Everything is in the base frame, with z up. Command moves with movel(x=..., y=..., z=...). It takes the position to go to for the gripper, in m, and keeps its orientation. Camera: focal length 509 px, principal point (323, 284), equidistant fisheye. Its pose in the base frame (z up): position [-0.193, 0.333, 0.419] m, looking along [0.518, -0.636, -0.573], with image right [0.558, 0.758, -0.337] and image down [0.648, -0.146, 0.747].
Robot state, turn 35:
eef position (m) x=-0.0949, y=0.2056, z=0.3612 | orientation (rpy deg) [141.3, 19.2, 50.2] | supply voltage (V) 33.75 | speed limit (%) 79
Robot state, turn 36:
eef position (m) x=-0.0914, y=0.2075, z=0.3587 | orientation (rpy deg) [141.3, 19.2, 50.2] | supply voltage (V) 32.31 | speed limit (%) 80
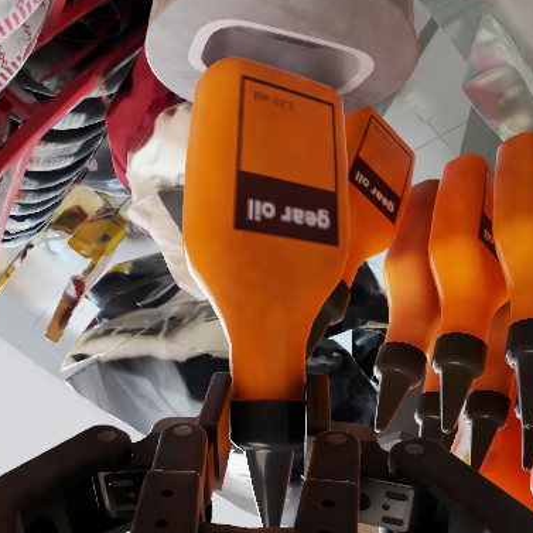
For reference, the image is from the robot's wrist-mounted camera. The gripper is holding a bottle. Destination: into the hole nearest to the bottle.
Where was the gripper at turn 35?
x=-0.0949, y=0.2056, z=0.3612
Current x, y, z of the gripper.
x=-0.0914, y=0.2075, z=0.3587
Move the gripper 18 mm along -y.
movel(x=-0.0914, y=0.1895, z=0.3587)
